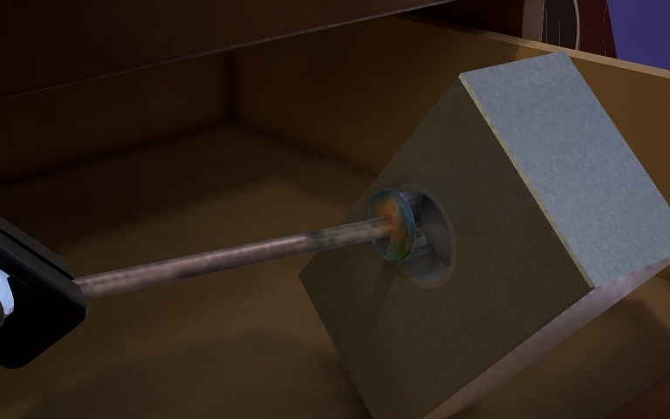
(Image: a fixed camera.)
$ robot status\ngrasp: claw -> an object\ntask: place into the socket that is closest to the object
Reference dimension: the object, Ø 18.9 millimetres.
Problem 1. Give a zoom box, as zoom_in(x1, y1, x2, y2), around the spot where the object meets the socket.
zoom_in(80, 29, 470, 419)
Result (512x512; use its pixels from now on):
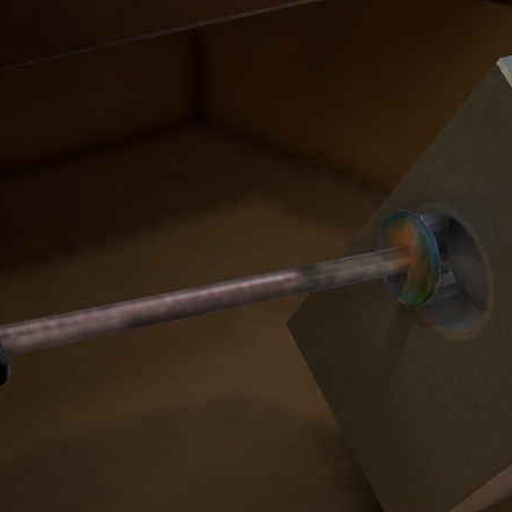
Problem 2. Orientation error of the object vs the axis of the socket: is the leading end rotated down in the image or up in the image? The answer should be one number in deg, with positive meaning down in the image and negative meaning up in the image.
5
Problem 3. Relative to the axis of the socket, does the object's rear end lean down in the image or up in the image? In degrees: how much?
Up, 5°
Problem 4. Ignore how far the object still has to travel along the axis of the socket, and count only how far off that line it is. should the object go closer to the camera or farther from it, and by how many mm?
closer to the camera, 4 mm
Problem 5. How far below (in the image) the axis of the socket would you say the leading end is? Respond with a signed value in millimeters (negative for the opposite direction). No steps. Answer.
-5
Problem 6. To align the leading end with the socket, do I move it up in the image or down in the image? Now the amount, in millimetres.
Down, 5 mm
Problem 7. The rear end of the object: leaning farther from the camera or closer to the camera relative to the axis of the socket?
Farther
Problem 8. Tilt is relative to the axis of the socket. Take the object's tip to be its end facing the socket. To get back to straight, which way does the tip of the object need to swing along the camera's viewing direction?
Away from the camera
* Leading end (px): (411, 257)
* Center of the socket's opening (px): (444, 272)
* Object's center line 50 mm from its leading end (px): (182, 304)
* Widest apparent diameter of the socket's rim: 125 px
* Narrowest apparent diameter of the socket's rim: 77 px
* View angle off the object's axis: 55°
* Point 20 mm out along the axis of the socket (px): (363, 298)
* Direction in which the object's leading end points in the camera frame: [0.84, -0.16, 0.53]
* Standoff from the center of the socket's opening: 3 mm
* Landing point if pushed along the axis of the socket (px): (425, 253)
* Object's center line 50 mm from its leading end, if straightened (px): (193, 326)
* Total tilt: 5°
